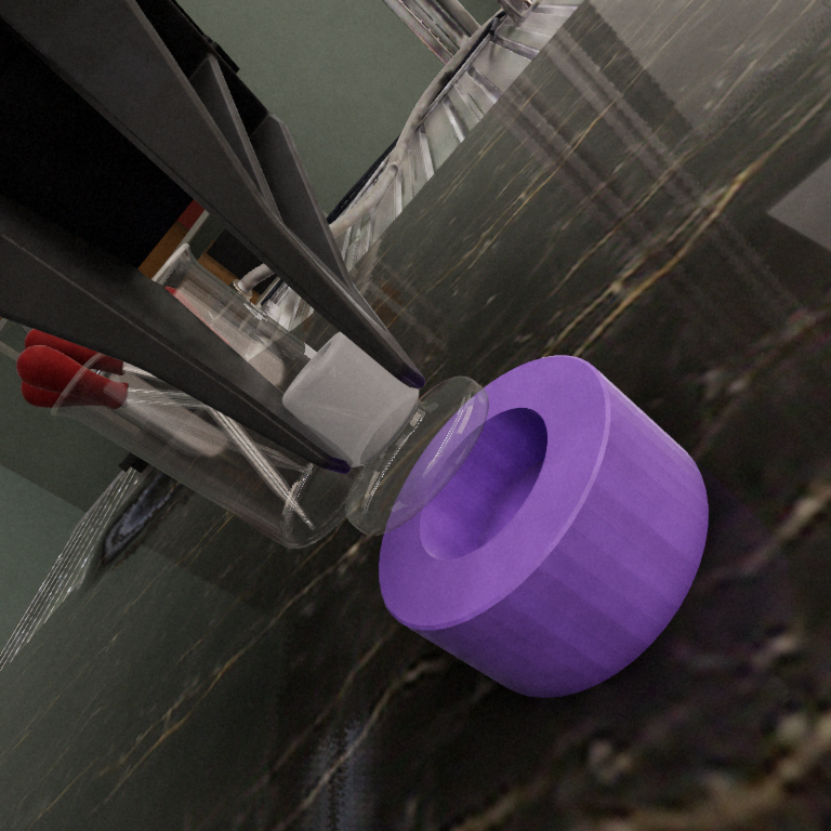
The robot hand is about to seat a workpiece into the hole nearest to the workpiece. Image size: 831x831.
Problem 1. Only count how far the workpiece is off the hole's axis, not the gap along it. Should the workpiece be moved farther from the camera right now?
Yes

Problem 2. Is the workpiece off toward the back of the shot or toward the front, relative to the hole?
Toward the front

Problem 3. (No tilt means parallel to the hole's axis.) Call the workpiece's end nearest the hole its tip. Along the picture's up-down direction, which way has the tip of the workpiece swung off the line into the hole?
Downward

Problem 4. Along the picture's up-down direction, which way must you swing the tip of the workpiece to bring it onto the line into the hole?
Upward

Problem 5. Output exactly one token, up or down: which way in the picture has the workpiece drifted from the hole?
down

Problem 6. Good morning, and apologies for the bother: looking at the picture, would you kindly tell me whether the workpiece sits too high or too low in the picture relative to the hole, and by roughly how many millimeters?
Too low, by 3.7 mm

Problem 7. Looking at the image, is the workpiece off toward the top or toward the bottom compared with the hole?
It's off toward the bottom of the image.

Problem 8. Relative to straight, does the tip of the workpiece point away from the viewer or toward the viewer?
toward

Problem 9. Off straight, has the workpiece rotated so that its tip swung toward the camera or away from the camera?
Toward the camera

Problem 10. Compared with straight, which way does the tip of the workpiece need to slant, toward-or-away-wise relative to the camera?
Away from the camera
